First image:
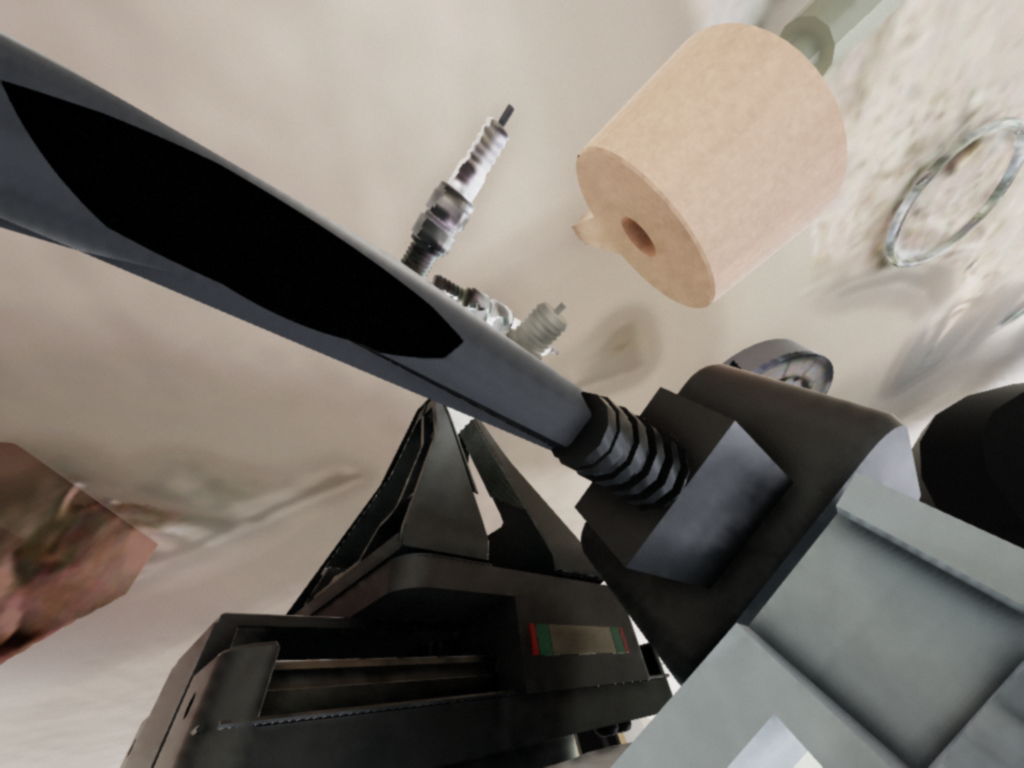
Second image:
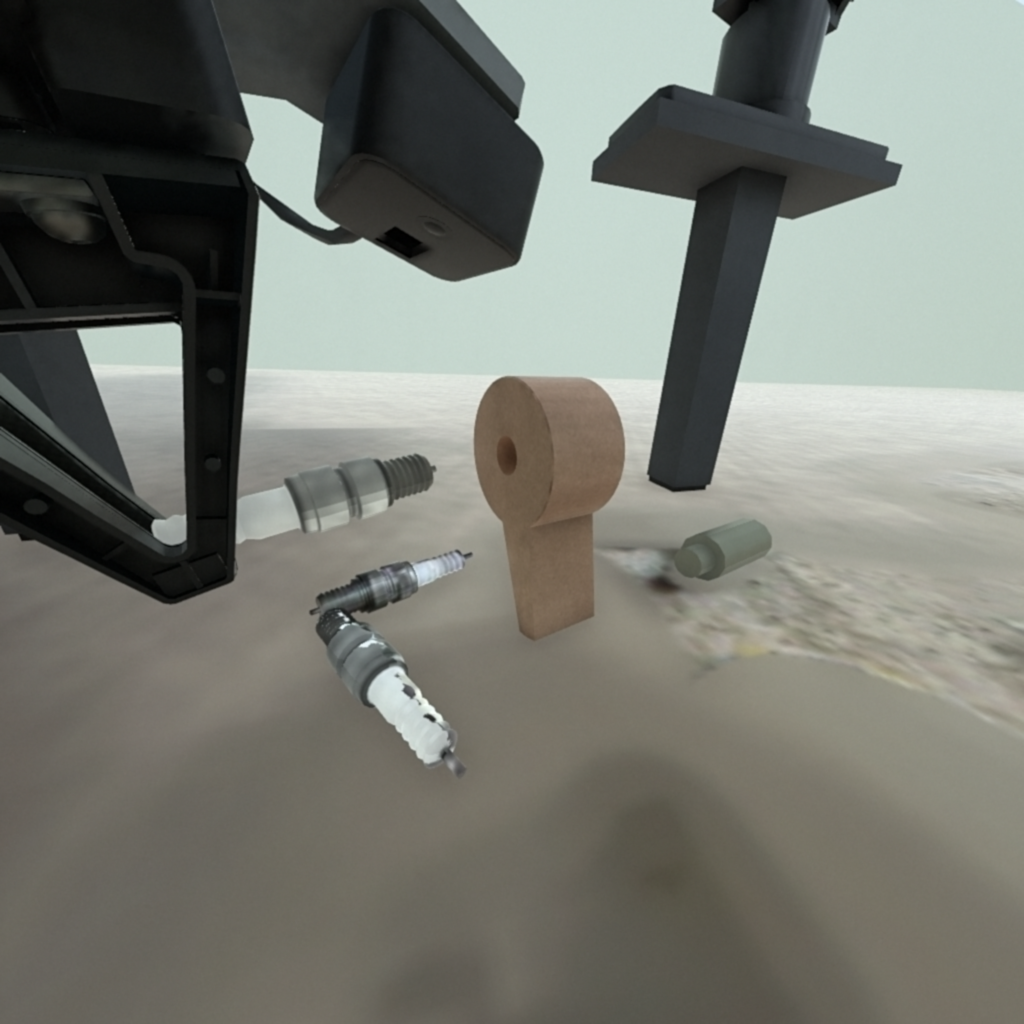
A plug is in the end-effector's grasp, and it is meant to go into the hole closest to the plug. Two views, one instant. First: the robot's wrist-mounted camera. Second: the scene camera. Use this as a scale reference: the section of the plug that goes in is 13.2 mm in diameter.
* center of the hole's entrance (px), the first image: [638, 237]
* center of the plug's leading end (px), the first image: [564, 303]
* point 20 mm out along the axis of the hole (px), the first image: [586, 284]
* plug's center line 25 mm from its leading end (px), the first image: [515, 354]
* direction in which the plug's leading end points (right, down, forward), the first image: [0.65, -0.65, -0.40]
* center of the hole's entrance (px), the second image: [506, 455]
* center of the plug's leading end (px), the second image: [436, 468]
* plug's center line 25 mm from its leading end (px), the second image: [365, 487]
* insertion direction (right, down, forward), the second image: [0.85, -0.17, 0.50]
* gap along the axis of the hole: 29 mm
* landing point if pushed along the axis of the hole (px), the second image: [507, 460]
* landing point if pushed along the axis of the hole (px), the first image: [636, 238]
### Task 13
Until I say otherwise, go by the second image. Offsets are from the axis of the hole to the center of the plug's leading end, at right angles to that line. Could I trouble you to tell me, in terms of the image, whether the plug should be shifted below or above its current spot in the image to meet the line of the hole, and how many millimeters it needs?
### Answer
Above, 2 mm
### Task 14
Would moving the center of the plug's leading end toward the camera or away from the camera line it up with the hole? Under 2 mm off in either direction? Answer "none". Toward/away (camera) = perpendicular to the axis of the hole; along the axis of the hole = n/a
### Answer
none
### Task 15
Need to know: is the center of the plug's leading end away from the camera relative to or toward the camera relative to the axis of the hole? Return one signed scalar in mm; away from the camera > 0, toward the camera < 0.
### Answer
0
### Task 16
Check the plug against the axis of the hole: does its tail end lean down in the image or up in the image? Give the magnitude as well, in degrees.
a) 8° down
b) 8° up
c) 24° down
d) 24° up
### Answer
a
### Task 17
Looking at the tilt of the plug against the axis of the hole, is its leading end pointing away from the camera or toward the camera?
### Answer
away
